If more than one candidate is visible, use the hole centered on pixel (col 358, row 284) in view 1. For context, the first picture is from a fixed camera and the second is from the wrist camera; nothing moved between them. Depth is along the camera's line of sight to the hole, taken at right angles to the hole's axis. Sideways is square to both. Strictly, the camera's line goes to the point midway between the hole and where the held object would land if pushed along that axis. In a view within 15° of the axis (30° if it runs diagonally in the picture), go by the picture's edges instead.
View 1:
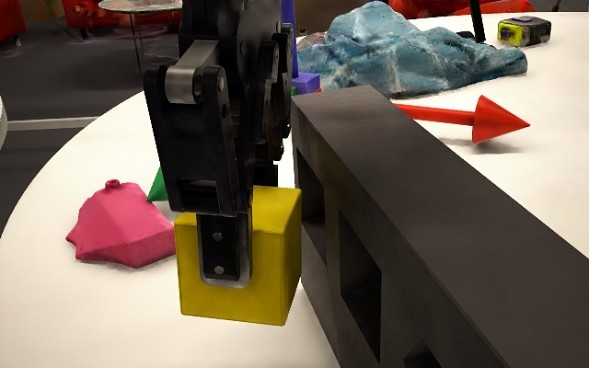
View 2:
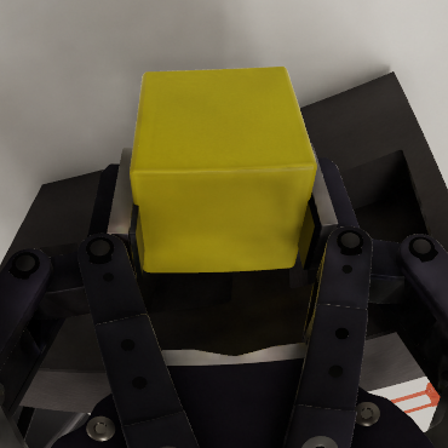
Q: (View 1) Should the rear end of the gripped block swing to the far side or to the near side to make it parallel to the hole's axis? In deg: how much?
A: near side, 19.0°
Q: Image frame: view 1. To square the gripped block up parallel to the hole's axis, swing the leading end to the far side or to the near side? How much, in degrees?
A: far side, 19.0°
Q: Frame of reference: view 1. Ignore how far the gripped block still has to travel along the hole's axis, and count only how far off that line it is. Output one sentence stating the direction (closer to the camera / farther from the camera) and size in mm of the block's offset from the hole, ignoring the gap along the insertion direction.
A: The block is 20 mm farther from the camera.
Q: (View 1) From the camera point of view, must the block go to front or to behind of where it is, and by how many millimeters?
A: To front, 20 mm
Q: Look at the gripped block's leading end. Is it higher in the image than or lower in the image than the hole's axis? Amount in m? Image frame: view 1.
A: higher, 0.019 m
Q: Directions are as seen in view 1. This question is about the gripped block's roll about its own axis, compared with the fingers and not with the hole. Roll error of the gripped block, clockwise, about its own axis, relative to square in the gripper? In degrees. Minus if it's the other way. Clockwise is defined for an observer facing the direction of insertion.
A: 0.3
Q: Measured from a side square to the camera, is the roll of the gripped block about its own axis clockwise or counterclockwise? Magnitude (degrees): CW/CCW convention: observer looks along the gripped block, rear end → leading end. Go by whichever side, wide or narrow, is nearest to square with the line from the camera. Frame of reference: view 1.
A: clockwise, 29.9°
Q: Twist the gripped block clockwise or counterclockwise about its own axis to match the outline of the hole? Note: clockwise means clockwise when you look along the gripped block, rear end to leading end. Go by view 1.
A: clockwise
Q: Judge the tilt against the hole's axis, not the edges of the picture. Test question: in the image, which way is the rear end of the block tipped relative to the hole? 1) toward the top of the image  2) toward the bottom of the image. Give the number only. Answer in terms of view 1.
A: 1
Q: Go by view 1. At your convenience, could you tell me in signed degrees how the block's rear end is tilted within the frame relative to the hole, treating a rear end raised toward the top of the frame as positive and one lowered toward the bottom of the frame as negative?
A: +17.7°
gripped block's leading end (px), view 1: [294, 255]
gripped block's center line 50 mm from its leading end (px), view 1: [194, 245]
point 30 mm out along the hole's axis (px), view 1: [293, 298]
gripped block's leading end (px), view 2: [216, 218]
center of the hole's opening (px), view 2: [177, 260]
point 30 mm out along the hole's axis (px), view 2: [141, 215]
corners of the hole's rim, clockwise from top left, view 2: [136, 227], [237, 203], [231, 301], [111, 316]
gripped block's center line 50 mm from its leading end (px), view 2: [219, 112]
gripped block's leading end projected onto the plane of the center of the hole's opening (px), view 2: [239, 252]
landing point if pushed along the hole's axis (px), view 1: [337, 246]
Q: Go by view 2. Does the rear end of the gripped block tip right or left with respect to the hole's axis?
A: right
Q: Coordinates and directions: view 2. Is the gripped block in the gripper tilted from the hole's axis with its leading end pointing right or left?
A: left
